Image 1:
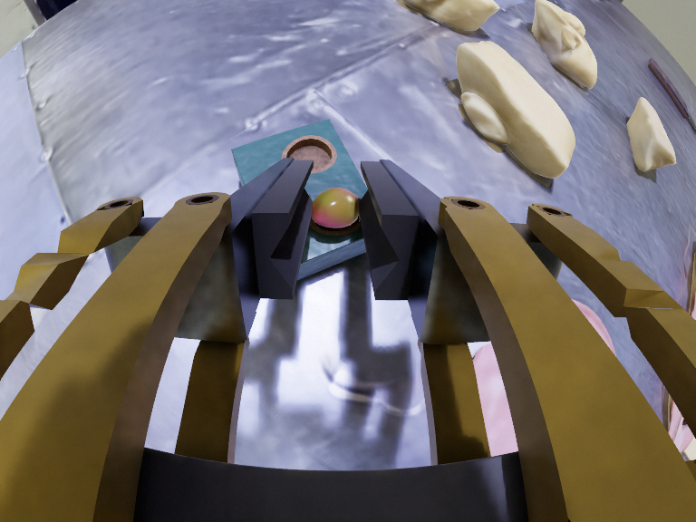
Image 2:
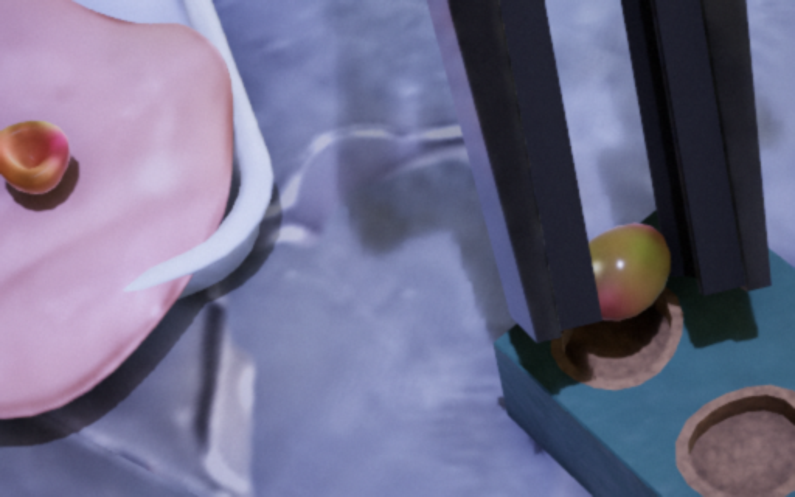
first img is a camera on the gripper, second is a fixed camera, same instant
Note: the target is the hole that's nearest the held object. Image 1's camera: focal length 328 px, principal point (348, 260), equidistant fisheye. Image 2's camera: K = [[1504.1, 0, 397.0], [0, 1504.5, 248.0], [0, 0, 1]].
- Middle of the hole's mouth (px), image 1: (337, 213)
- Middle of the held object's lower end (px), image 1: (333, 211)
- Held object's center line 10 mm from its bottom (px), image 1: (340, 199)
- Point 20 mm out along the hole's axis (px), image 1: (343, 192)
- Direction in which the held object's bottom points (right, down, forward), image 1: [-0.30, 0.32, 0.90]
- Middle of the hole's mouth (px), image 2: (618, 330)
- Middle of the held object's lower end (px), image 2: (621, 276)
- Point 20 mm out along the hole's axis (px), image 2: (614, 273)
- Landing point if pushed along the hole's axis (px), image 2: (623, 307)
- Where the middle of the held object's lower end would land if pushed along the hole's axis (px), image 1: (330, 222)

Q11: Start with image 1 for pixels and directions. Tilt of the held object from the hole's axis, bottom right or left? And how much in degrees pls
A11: Left, 8°

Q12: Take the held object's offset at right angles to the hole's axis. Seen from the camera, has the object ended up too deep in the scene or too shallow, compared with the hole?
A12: Too shallow

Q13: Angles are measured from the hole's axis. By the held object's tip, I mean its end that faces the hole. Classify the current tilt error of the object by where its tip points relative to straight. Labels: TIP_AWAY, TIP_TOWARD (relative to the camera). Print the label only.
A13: TIP_TOWARD

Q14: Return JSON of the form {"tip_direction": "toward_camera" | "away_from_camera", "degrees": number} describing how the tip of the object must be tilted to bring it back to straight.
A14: {"tip_direction": "away_from_camera", "degrees": 6}

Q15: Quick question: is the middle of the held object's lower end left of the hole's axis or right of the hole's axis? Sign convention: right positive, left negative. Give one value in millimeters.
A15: -1.6

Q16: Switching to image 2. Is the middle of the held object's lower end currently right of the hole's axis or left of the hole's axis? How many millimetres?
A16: Right, 1.4 mm

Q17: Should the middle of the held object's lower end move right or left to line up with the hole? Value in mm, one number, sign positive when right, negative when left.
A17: -1.4
